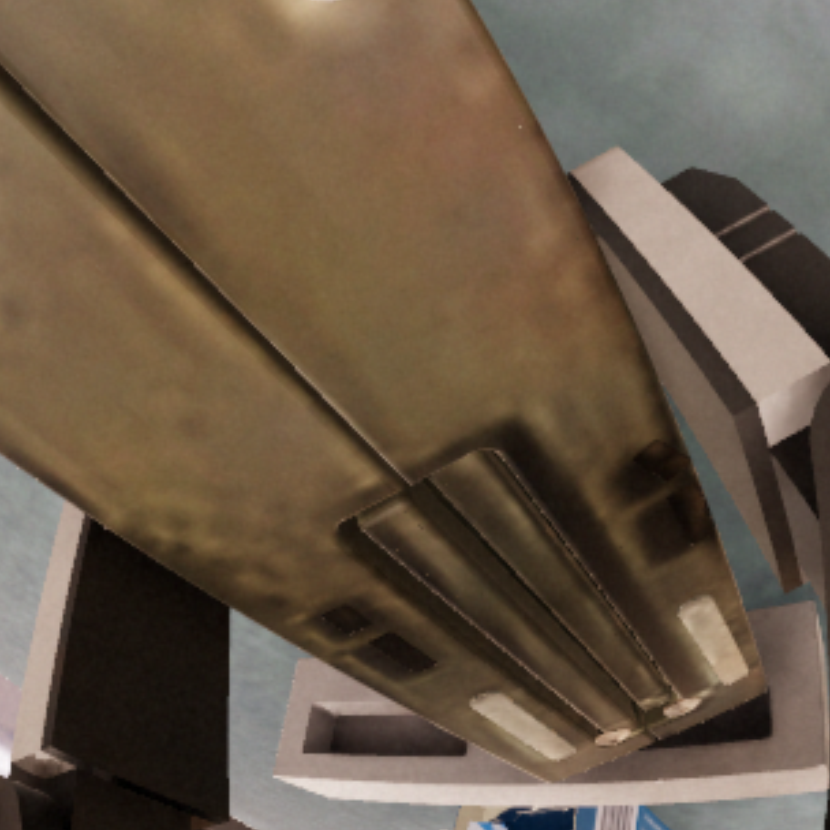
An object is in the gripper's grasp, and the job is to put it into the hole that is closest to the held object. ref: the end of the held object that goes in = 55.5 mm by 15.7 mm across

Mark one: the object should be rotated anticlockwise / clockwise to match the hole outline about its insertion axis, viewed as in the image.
clockwise

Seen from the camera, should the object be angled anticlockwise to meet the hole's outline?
No

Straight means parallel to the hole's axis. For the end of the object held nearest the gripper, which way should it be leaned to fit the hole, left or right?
left

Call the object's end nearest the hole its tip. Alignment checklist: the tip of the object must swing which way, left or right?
right

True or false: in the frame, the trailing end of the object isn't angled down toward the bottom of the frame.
False

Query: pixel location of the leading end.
(648, 712)

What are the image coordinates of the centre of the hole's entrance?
(653, 715)

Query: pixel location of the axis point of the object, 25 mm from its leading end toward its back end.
(620, 681)

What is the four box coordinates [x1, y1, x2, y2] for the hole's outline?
[540, 668, 772, 755]

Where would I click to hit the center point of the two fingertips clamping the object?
(363, 401)

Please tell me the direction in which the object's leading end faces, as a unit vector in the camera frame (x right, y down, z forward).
[0.50, 0.52, 0.69]

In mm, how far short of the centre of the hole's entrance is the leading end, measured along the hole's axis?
3.1 mm

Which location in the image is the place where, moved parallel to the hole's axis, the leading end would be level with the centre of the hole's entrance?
(651, 715)

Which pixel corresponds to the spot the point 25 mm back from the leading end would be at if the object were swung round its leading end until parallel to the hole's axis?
(615, 678)
